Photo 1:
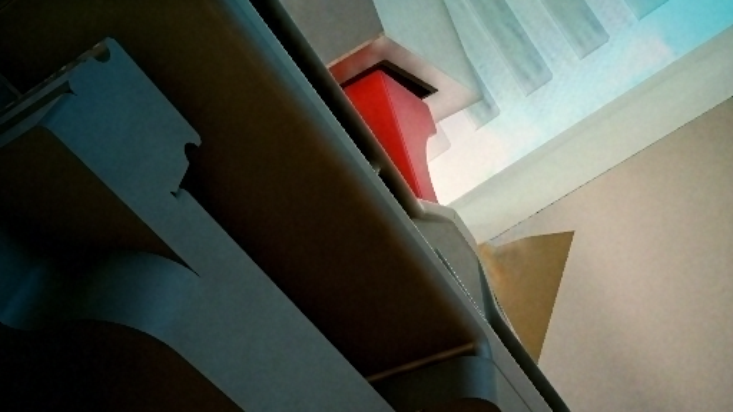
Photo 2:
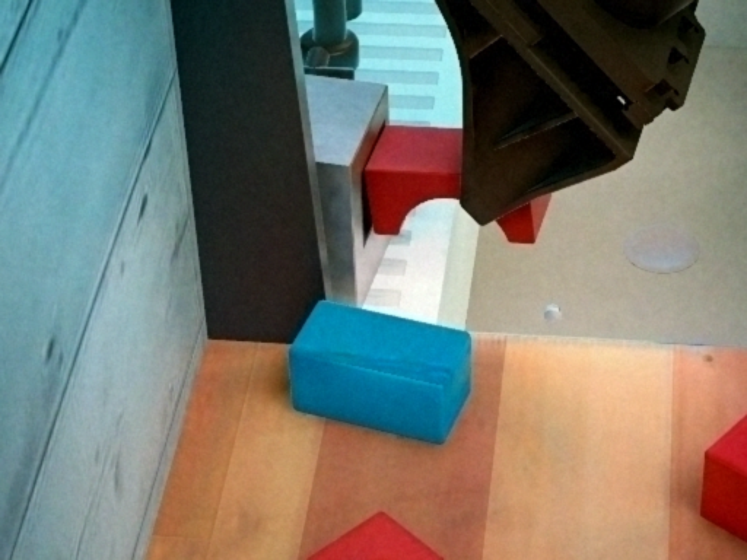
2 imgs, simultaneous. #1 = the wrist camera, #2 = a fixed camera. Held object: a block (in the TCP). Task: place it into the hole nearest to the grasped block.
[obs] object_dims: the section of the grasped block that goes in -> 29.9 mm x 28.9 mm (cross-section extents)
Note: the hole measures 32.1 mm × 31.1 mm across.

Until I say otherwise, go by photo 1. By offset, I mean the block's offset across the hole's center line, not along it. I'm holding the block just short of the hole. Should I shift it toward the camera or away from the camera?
I should shift it away from the camera.
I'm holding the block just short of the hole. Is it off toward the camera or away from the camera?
It's off toward the camera.
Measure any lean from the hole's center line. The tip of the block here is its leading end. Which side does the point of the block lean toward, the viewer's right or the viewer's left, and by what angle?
The viewer's right, 3°
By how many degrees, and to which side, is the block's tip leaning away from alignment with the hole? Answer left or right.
3 degrees, right
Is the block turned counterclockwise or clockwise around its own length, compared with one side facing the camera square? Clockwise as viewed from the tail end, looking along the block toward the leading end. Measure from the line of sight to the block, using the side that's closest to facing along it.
counterclockwise
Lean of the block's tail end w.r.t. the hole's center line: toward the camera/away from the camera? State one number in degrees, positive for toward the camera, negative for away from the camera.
5
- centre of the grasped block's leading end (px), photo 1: (356, 112)
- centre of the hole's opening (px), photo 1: (357, 107)
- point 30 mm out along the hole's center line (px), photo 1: (394, 211)
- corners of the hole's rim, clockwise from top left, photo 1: (276, 124), (381, 64), (431, 92), (337, 142)
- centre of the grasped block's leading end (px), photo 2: (379, 179)
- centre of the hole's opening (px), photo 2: (374, 183)
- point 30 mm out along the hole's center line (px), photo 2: (454, 193)
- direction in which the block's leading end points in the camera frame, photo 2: [-0.95, -0.06, 0.29]
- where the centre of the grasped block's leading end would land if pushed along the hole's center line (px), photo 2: (374, 178)
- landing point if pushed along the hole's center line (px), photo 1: (353, 105)
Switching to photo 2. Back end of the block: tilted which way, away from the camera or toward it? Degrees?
Toward the camera, 4°
